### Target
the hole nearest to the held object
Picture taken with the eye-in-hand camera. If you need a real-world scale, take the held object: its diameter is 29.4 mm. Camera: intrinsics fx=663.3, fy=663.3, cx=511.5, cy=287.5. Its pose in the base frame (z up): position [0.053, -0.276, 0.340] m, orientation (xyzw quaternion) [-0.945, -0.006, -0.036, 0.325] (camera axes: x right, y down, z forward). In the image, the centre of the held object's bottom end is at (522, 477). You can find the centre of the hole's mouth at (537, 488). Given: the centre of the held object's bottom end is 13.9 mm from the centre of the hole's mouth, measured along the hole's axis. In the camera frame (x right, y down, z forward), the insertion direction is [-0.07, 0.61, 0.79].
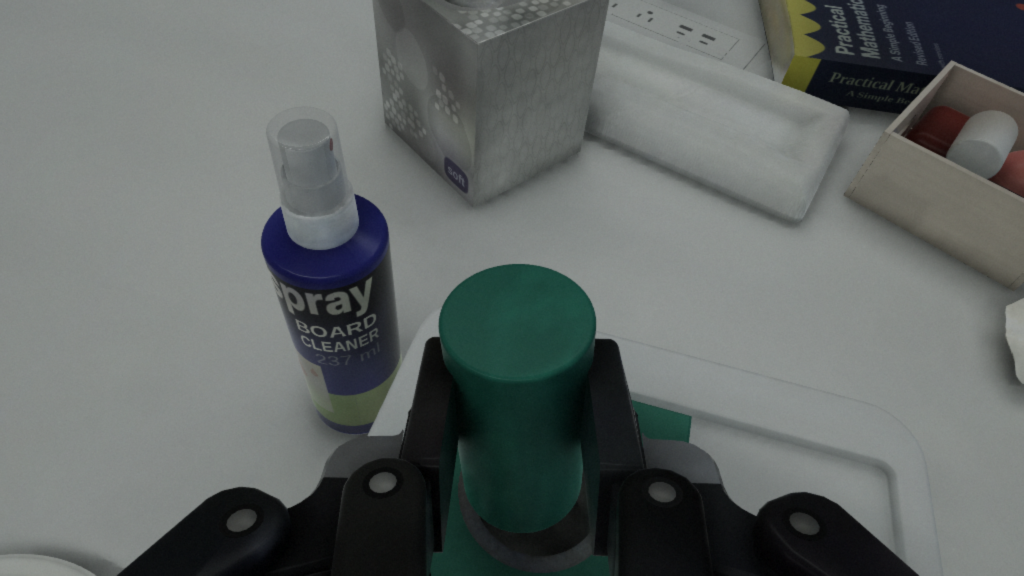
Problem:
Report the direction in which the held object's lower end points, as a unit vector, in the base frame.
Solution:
[0.10, -0.11, -0.99]

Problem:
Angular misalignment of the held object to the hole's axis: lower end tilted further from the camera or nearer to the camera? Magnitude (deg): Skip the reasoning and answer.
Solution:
5° nearer

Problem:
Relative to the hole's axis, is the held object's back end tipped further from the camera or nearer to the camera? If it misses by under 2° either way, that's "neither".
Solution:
Further

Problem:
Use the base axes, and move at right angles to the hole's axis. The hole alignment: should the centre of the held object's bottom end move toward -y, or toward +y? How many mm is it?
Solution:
2.4 mm +y

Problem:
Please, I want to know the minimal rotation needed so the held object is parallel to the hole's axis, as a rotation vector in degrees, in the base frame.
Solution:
[7, 6, 0]

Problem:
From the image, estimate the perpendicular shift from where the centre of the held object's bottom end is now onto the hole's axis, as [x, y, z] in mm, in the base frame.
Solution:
[5.4, 2.4, 0.0]

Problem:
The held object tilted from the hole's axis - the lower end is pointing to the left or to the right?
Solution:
Right

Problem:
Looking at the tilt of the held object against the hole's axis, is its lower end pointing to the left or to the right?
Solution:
Right

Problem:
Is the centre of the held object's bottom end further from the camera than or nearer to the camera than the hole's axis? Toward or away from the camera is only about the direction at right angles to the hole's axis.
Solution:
Nearer

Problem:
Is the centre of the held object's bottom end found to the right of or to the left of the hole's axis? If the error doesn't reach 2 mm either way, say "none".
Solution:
Left

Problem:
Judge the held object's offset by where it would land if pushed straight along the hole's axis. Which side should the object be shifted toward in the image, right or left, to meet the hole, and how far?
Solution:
Right, 4.6 mm

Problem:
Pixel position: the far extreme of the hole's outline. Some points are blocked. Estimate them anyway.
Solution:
(551, 431)

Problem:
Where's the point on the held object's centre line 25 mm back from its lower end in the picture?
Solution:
(520, 421)

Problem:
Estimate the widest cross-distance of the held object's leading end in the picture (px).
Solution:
117

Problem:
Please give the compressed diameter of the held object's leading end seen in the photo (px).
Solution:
107

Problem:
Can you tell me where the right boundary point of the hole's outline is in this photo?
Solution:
(601, 506)

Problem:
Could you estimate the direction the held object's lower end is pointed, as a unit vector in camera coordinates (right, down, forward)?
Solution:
[0.03, 0.70, 0.71]

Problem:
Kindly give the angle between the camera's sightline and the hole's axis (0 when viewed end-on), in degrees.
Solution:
22

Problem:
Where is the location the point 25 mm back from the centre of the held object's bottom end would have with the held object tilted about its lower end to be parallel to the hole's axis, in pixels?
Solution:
(532, 432)

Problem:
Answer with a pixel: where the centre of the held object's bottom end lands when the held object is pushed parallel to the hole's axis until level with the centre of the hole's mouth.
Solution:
(518, 497)
